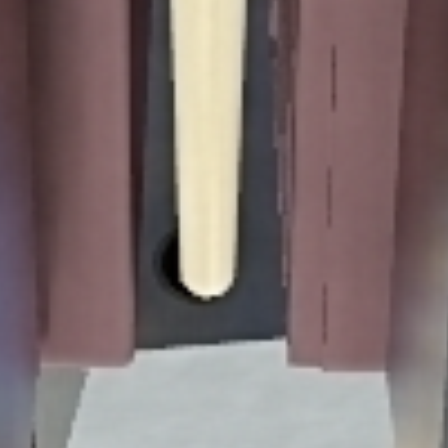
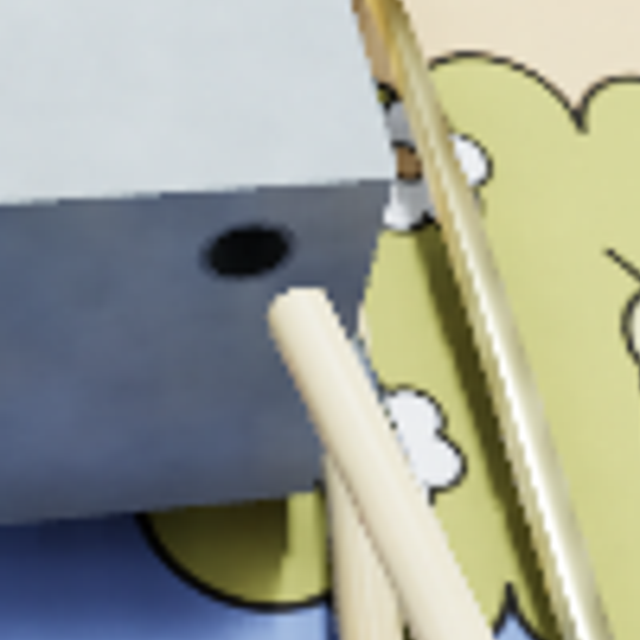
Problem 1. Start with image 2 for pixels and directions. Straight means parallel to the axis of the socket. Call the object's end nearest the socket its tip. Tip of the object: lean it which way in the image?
Right
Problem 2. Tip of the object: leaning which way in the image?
Left
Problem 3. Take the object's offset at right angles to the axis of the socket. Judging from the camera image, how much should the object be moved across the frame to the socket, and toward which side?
3 mm toward the left
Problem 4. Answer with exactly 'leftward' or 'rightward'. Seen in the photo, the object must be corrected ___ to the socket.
leftward
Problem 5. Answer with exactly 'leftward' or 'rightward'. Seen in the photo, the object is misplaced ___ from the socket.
rightward
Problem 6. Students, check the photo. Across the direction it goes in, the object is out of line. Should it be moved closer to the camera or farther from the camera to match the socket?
Farther
